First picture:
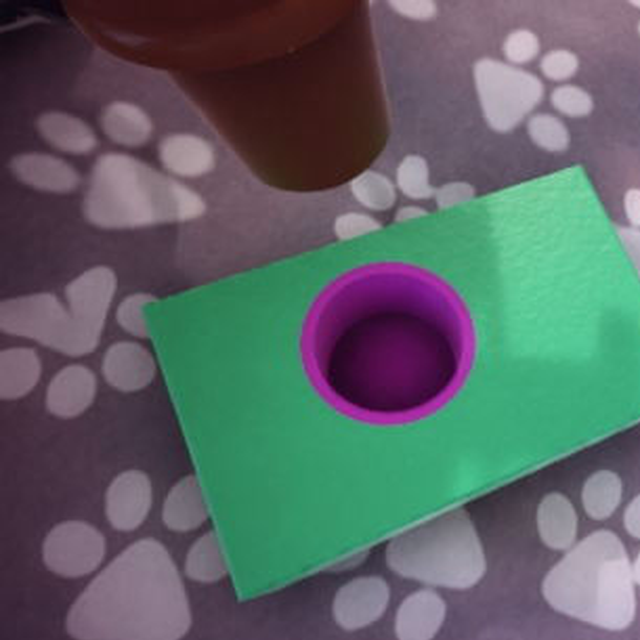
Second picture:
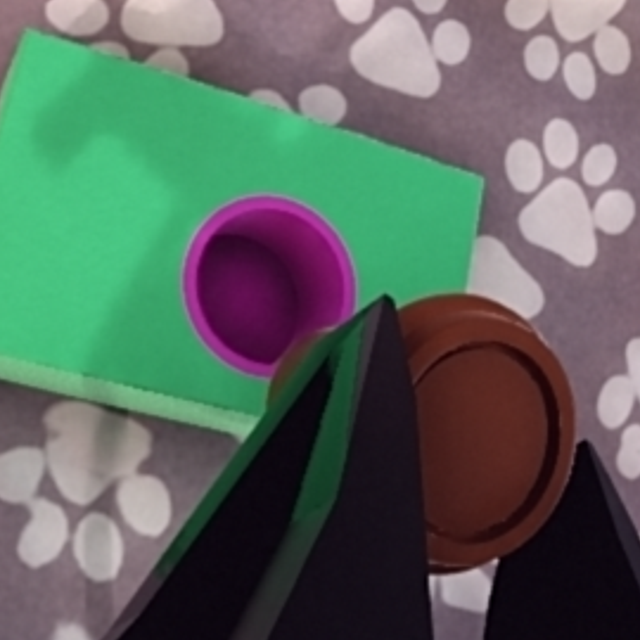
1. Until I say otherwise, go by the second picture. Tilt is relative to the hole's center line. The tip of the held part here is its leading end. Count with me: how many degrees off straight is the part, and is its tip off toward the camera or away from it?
2 degrees, toward the camera.
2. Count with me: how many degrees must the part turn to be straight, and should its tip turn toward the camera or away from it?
2 degrees, away from the camera.
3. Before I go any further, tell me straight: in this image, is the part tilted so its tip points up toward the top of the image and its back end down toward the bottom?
Yes
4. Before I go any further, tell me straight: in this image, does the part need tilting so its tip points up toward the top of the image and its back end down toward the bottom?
No
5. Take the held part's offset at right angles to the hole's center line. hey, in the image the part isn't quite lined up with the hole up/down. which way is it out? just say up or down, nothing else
down
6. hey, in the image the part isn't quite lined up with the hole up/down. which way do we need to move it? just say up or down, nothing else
up
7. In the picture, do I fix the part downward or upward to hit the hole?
Fix it upward in the picture.
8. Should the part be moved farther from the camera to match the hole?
Yes
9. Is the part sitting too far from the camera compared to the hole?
No
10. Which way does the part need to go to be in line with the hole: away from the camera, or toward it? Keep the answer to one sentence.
It needs to go away from the camera.
